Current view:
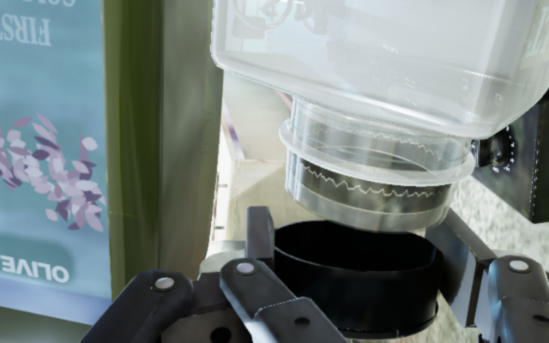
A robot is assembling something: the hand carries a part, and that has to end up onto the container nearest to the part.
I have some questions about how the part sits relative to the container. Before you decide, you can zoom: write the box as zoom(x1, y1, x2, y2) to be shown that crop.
zoom(170, 13, 500, 343)
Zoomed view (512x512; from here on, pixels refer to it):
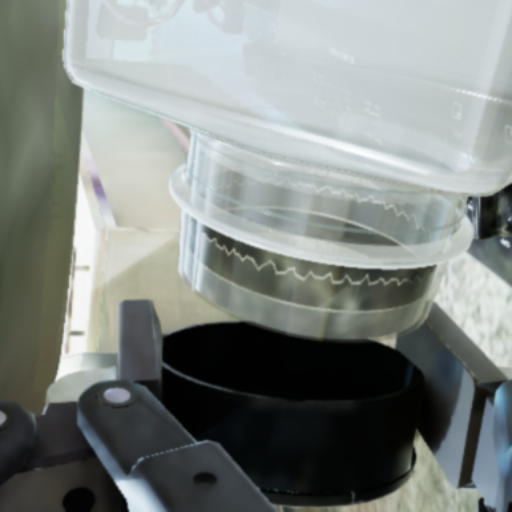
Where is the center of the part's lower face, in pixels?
(283, 355)
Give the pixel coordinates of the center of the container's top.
(301, 280)
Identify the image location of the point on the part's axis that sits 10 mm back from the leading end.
(279, 402)
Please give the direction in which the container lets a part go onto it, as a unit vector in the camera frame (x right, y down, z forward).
[0.11, -0.92, -0.38]
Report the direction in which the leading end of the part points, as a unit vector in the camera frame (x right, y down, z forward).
[0.05, -0.99, -0.16]
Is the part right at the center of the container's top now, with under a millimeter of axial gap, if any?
No
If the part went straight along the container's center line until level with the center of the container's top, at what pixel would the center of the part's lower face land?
(297, 281)
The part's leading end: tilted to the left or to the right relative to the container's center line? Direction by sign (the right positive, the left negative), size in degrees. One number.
-6
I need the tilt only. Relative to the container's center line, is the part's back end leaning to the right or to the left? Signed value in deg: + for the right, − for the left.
6
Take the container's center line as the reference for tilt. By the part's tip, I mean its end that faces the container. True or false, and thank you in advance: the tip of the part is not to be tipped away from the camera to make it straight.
True
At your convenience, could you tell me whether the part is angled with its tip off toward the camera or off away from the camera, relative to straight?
Away
